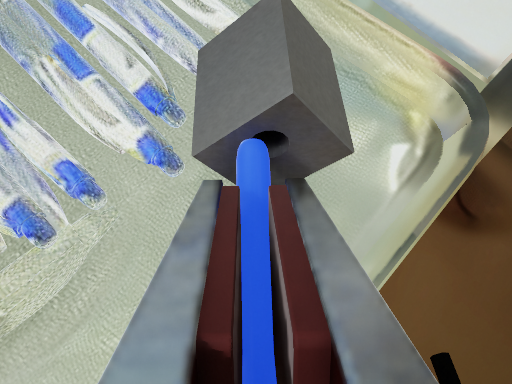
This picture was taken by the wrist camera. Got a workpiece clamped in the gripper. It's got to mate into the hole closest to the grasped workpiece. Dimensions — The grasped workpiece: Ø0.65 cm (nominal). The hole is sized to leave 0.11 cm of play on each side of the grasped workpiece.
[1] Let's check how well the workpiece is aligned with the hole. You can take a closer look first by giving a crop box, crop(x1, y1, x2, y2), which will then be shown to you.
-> crop(110, 40, 380, 310)
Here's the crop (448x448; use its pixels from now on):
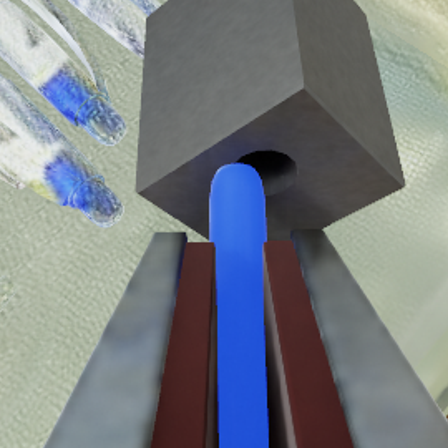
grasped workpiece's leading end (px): (236, 170)
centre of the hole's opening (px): (263, 174)
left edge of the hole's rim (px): (229, 176)
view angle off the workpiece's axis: 60 deg
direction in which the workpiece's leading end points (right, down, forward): [-0.03, -0.92, 0.40]
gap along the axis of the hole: 2.3 mm
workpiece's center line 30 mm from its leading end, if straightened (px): (247, 406)
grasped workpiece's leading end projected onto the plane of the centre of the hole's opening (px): (235, 155)
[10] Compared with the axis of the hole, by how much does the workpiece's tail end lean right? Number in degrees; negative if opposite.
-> -1
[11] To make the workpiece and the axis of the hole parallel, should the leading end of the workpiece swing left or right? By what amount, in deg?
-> left, 1 deg
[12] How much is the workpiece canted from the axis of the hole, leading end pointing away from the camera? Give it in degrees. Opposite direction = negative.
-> -12
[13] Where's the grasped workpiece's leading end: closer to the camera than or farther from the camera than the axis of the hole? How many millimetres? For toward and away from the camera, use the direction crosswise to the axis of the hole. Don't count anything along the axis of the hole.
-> closer, 3.6 mm
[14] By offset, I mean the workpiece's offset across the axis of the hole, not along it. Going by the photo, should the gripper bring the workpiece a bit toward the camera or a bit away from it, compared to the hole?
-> A bit away from the camera, 3.6 mm.
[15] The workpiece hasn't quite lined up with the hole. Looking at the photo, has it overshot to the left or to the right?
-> It has overshot to the left.
